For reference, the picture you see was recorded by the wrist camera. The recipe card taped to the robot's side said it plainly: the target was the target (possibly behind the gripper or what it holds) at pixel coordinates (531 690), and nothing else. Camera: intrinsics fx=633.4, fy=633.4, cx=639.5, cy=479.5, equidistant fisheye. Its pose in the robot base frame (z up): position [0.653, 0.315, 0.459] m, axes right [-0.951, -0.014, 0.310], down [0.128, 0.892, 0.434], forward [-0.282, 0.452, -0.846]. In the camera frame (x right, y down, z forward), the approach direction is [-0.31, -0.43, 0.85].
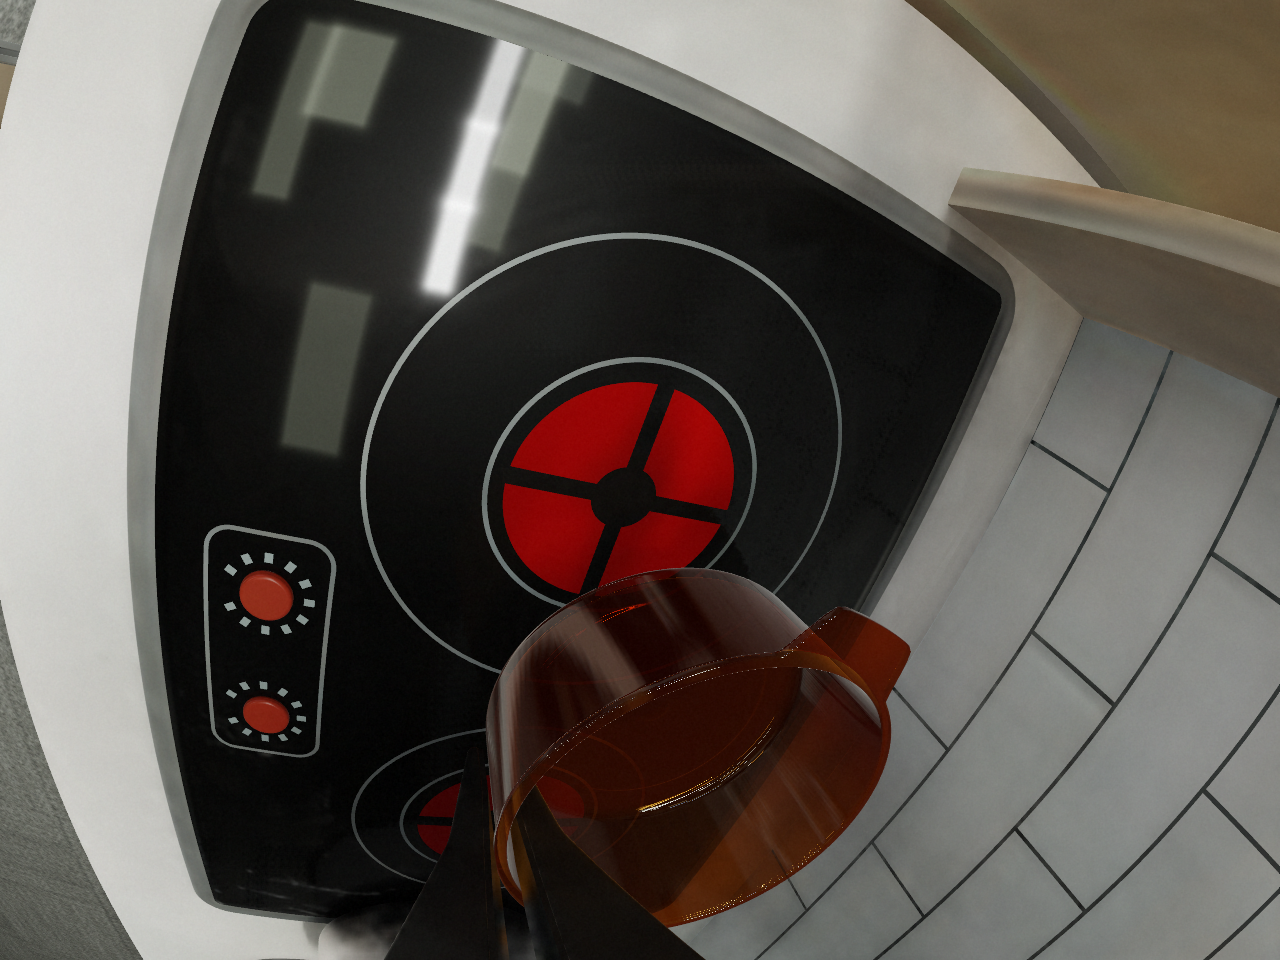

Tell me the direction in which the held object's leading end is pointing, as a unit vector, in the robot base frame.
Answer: [-0.02, 0.08, -1.00]

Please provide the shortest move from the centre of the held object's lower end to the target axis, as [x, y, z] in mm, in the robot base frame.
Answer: [27.0, -0.7, 0.0]

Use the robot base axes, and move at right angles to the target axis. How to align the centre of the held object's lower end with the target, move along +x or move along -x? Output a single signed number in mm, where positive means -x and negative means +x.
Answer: -27.0

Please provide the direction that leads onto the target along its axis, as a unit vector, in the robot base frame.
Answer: [0.00, 0.00, -1.00]

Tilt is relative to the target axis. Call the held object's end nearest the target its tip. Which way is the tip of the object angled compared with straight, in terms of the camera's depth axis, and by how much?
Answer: Away from the camera, 4.8°

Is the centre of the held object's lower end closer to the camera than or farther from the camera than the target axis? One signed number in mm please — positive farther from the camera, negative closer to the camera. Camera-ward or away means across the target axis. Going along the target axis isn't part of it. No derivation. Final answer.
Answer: +6.1
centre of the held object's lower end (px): (651, 705)
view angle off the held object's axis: 45.7 degrees
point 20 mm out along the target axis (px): (548, 750)

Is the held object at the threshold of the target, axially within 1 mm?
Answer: no
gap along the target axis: 12.5 mm
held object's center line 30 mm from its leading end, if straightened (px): (697, 801)
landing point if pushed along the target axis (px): (635, 672)
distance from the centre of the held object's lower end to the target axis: 27.1 mm
